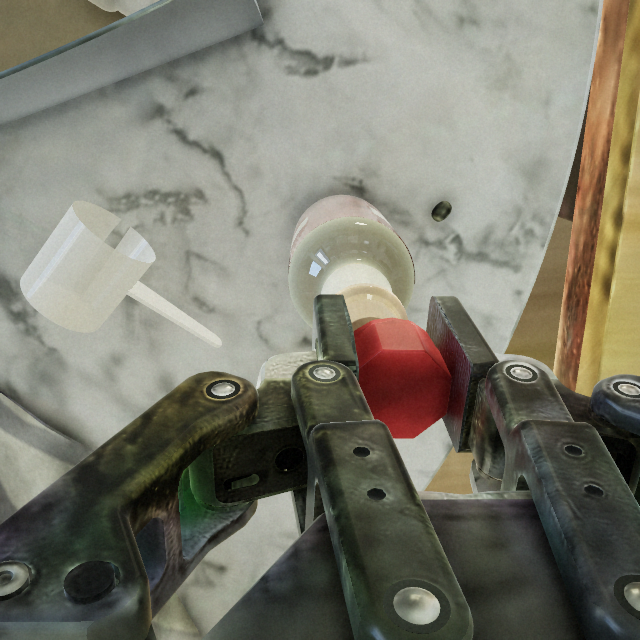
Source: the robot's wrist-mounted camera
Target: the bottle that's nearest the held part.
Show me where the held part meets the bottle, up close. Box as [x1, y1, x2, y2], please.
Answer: [280, 240, 480, 440]
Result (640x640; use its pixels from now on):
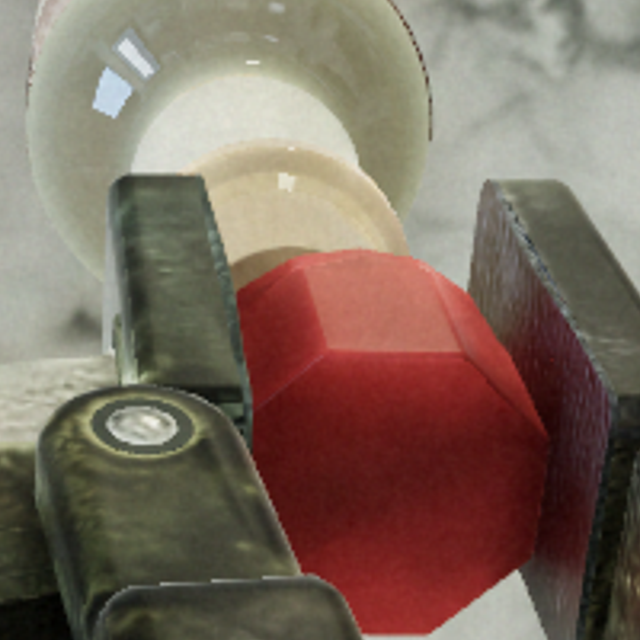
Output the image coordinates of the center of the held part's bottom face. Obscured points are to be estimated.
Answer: [343, 391]
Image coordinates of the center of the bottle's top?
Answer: [287, 347]
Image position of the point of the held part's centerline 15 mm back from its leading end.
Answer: [379, 502]
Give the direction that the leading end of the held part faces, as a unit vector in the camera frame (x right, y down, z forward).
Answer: [-0.07, -0.45, 0.89]
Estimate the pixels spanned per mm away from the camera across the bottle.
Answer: 11.2
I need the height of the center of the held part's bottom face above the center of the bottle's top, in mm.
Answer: 21.9 mm
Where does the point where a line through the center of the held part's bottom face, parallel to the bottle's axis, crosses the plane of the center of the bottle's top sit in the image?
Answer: [314, 305]
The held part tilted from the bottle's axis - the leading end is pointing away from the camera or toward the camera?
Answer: Toward
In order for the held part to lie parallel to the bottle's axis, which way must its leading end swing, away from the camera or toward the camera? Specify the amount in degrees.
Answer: Away, 12°
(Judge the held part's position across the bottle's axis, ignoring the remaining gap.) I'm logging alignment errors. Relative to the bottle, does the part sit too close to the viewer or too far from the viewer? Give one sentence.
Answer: It sits too close to the viewer.
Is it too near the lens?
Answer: Yes
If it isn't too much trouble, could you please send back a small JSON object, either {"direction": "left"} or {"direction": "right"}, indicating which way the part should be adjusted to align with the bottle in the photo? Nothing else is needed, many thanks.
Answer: {"direction": "left"}
